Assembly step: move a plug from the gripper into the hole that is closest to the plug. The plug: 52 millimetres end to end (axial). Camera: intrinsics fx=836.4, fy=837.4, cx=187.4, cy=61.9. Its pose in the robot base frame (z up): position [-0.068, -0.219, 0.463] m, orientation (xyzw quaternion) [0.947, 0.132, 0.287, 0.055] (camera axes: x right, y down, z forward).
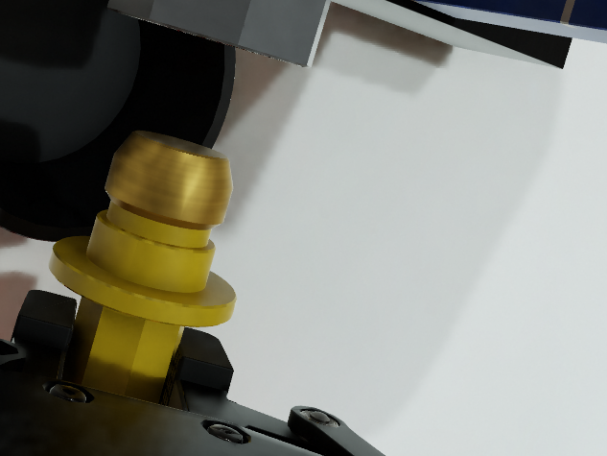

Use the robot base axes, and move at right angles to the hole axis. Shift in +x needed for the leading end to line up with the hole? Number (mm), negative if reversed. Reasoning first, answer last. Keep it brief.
Move right ≈ -0.2 mm, along [0.82, 0.00, 0.57]
Move away from the camera ≈ -1.8 mm, along [0.57, 0.00, -0.82]
x: -0.2 × 0.82 + -1.8 × 0.57 = -1.2 mm
Final answer: -1.2
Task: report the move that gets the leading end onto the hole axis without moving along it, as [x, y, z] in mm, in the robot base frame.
[-1.2, 0.0, 1.4]
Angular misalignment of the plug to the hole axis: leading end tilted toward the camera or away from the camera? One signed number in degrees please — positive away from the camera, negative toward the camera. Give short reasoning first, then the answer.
Leading end at (181, 144)
30 mm back along its center line: (125, 340)
If it were straight, that would be at (124, 337)
The difference has a component of 1.6 px toward the camera
At about 2.49 px/mm, that's 1.6 / 2.49 = 0.6 mm
Its tail end leans asin(0.6 / 30) = 1° that way, so its leading end points away from the camera
Final answer: +1
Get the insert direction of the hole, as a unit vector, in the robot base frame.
[0.00, 1.00, 0.00]
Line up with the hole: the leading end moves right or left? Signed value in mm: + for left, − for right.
+0.2
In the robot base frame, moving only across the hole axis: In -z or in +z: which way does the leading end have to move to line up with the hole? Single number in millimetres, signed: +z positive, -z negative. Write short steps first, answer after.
Move right ≈ -0.2 mm, along [0.82, 0.00, 0.57]
Move away from the camera ≈ -1.8 mm, along [0.57, 0.00, -0.82]
z: -0.2 × 0.57 + -1.8 × -0.82 = 1.4 mm
Final answer: +1.4
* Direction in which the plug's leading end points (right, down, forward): [0.27, -0.96, -0.01]
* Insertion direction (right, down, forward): [0.28, -0.96, -0.03]
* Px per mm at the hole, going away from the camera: 0.0
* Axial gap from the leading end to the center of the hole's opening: 15.9 mm
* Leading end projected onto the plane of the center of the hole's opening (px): (211, 40)
